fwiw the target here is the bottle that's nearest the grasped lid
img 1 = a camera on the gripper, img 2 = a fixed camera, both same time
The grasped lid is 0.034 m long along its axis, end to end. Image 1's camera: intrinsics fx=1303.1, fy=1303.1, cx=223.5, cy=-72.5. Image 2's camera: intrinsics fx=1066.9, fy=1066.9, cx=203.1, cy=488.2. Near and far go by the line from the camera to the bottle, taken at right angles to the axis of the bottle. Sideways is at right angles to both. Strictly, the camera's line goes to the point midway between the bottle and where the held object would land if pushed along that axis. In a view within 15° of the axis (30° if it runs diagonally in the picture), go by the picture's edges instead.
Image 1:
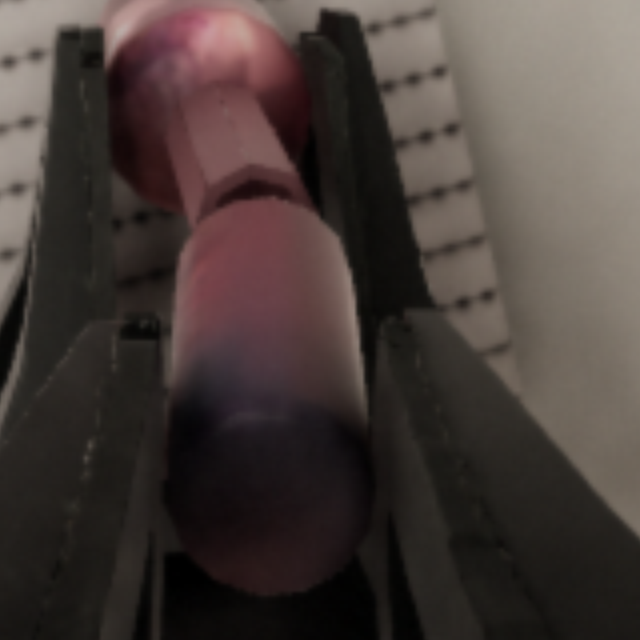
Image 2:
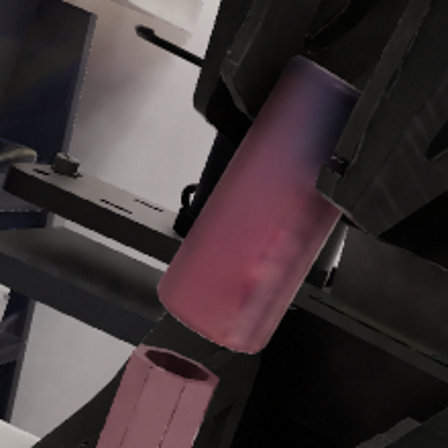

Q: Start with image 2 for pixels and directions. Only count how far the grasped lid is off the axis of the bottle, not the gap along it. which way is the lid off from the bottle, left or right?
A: right
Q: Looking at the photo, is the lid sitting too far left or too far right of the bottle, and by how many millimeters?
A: Too far right, 1.8 mm
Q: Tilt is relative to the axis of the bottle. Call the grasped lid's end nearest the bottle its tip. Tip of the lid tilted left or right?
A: Left
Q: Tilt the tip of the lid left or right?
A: Right
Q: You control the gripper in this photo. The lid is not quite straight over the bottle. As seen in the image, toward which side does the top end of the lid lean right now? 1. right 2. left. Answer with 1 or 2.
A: 1
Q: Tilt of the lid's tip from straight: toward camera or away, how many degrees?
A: Away, 3.3°
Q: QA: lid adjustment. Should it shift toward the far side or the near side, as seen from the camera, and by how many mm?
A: Near side, 1.9 mm
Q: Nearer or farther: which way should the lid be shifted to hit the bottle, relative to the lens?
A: Nearer
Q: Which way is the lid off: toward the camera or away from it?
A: Away from the camera, 1.9 mm.
